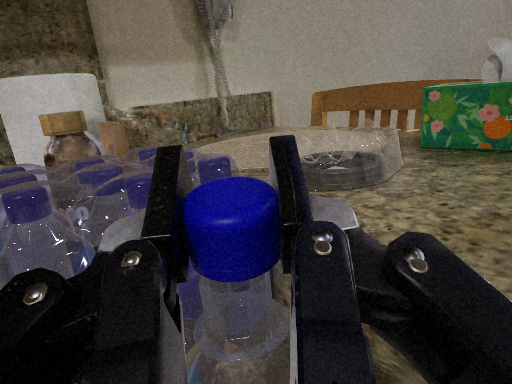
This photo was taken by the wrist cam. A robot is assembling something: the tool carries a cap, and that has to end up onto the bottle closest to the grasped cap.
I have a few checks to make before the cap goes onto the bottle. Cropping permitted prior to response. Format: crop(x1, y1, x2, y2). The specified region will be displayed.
crop(140, 150, 330, 340)
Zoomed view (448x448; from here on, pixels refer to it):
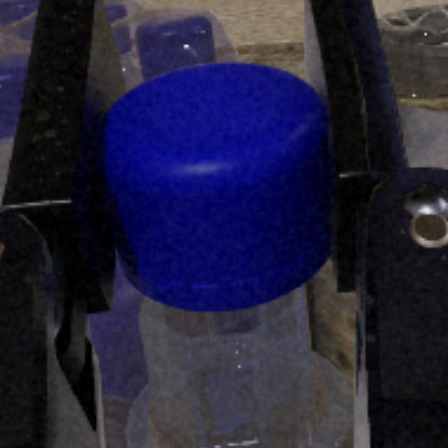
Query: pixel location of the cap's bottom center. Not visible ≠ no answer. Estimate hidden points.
(228, 237)
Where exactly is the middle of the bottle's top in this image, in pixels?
(223, 292)
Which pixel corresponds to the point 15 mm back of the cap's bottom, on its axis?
(214, 141)
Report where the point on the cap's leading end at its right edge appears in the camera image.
(334, 219)
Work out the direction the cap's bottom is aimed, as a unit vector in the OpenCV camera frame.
[0.09, 0.88, 0.46]
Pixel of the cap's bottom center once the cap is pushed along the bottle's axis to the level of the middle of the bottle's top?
(235, 290)
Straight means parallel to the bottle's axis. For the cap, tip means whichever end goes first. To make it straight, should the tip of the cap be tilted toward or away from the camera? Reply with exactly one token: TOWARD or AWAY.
TOWARD
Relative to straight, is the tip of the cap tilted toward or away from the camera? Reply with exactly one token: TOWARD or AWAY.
AWAY
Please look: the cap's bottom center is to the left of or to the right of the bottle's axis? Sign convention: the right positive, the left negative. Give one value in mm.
1.7
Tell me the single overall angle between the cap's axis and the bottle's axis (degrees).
10.1
